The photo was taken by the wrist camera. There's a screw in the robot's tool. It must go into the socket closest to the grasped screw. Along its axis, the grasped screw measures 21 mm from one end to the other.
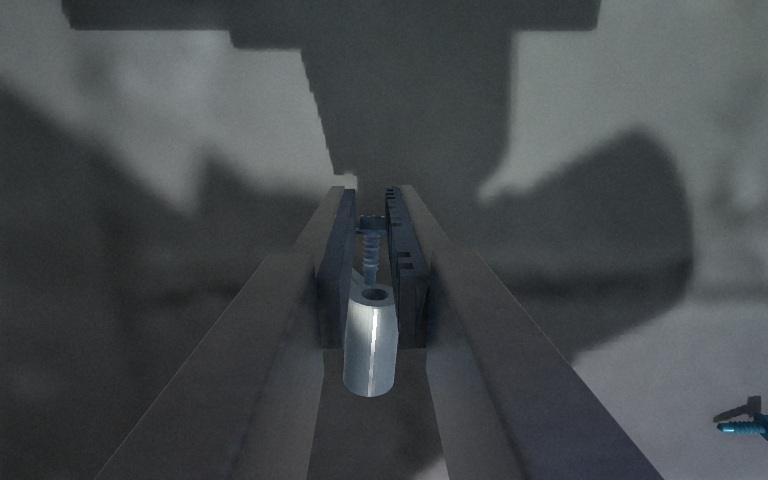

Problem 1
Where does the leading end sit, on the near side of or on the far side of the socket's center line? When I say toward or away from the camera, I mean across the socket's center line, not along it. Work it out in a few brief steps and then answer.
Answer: Leading end at x=369, y=288, socket at x=374, y=294
Gap along the axis ≈ 0.0 mm
Pushed straight in, it lands at x=369, y=288
Its miss has a component of 5.7 px to the far side
Scale that way ≈ 1.5 px/mm
Offset = 5.7 / 1.5 = 3.8 mm
Answer: far side
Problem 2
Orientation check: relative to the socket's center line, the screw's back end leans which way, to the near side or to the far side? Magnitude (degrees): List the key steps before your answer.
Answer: If it were straight, the screw would be seen about 66° from end-on
It's seen about 74° from end-on
Its back end leans 74 - 66 = 8° to the far side, so its leading end points to the near side
Answer: 8° to the far side
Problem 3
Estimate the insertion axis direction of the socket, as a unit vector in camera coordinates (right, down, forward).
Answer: [-0.08, 0.96, 0.28]
